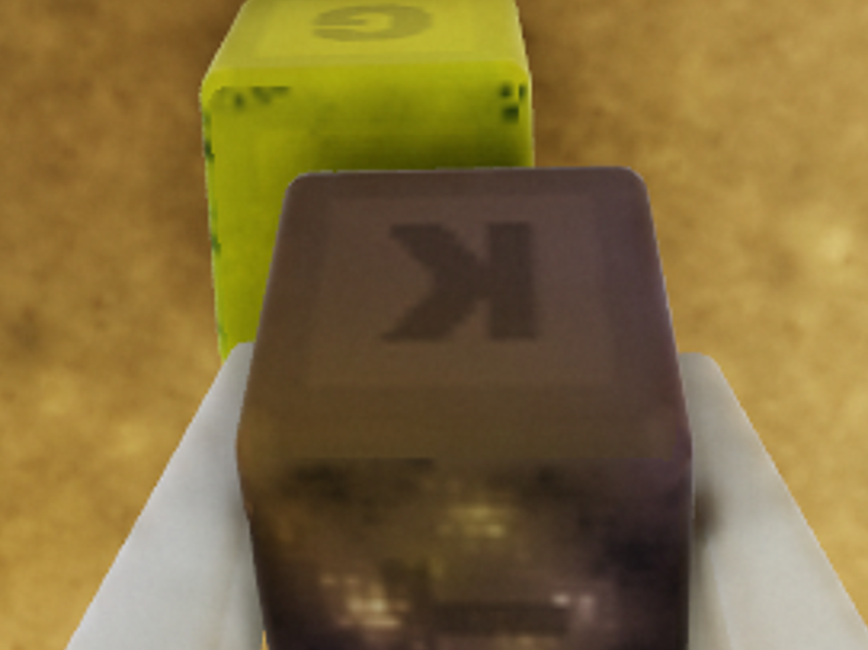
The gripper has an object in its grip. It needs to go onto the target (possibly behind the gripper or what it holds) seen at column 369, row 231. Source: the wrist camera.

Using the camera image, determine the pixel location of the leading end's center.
(470, 296)
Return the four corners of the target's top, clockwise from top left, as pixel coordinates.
(200, 82), (525, 73), (534, 376), (221, 380)
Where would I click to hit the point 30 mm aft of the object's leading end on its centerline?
(470, 541)
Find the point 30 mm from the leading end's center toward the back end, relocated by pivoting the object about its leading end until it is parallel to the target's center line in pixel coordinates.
(478, 468)
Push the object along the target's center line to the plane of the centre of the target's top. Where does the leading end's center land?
(470, 276)
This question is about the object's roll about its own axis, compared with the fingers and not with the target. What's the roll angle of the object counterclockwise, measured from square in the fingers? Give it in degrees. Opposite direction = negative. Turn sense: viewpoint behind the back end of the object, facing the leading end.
3
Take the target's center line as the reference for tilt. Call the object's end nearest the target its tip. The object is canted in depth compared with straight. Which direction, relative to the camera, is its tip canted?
Toward the camera
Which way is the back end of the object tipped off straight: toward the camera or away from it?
The back end is tipped away from the camera.
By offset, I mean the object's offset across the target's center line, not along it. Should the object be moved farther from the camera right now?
No
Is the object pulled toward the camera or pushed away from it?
pushed
